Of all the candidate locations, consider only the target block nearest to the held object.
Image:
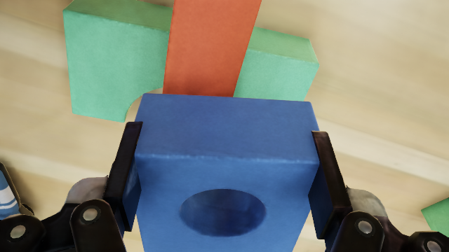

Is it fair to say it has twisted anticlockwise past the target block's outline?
Yes

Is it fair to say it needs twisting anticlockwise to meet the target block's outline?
No

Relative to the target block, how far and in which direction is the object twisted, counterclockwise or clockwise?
It's twisted 8° counterclockwise.

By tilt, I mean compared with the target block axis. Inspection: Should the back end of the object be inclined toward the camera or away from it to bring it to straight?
The back end should be inclined 3° toward the camera.

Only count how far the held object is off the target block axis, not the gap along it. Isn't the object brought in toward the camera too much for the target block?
No

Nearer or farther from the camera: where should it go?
nearer

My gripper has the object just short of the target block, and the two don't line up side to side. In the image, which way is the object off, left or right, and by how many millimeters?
Right, 16.6 mm
